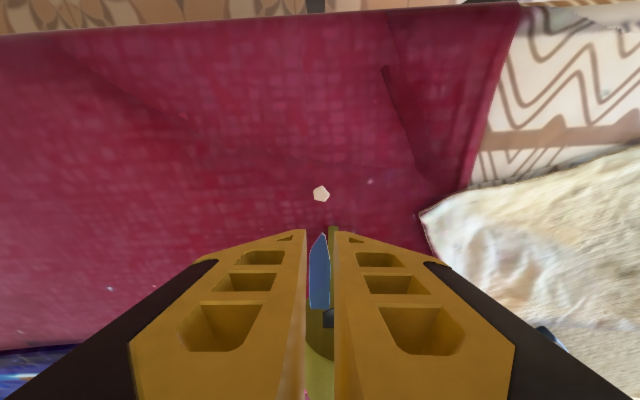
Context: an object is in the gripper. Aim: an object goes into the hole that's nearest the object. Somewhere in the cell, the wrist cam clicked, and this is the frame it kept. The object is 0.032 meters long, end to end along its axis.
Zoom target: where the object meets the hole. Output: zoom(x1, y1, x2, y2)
zoom(280, 230, 390, 340)
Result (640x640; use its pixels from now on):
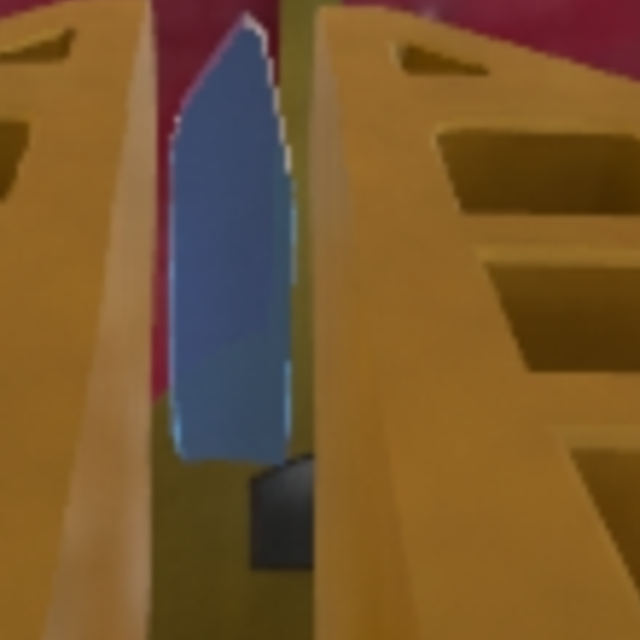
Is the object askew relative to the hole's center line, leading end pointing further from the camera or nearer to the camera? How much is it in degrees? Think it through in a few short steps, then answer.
If it were straight, the object would be seen about 36° from end-on
It's seen about 53° from end-on
Its back end leans 53 - 36 = 17° further from the camera, so its leading end points nearer to the camera
Answer: 17° nearer
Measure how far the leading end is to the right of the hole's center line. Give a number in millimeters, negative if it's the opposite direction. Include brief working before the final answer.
Leading end at [231, 451], hole at [348, 508]
Gap along the axis ≈ 5.5 mm
Pushed straight in, it lands at [231, 501]
Its miss has a component of 117.0 px to the left
Scale that way ≈ 13.92 px/mm
Offset = 117.0 / 13.92 = 8.4 mm
Answer: -8.4
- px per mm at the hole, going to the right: 14.0
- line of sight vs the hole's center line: 34°
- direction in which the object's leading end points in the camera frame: [-0.01, 0.98, 0.18]
